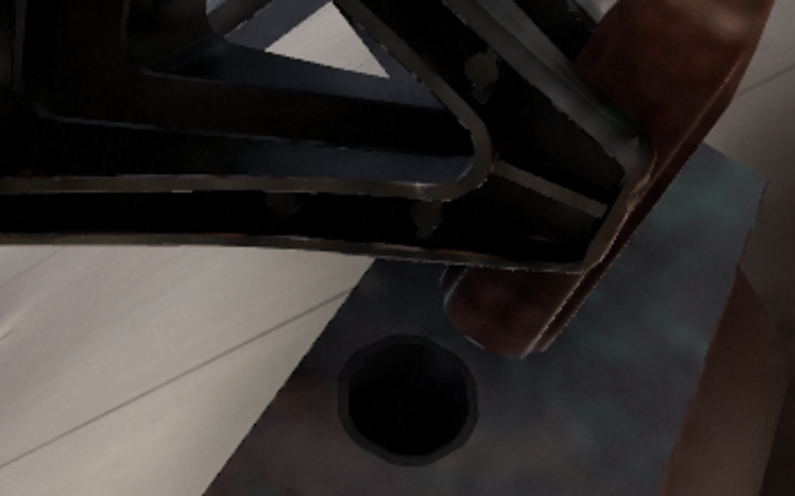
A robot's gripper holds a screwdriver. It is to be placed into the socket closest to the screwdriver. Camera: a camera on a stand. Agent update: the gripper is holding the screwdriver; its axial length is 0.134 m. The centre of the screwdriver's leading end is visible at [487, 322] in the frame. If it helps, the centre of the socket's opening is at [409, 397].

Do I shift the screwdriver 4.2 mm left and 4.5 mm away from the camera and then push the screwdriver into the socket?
Not yet. That move goes the wrong way. Tilt the screwdriver's back end 6° left and 20° towards the camera, pivoting on its leading end. Shift the screwdriver 4.2 mm left and 4.5 mm towards the camera. Then push it straight in.
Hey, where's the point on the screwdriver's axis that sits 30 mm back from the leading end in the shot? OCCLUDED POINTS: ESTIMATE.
[633, 109]
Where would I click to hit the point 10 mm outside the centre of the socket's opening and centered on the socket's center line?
[426, 360]
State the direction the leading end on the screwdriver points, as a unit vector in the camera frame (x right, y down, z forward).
[-0.52, 0.69, 0.51]
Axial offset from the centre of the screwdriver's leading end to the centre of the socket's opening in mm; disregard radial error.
15.6 mm
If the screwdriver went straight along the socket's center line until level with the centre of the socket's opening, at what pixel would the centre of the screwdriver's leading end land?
[454, 383]
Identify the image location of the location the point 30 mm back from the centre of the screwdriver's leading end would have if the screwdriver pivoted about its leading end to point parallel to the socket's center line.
[580, 150]
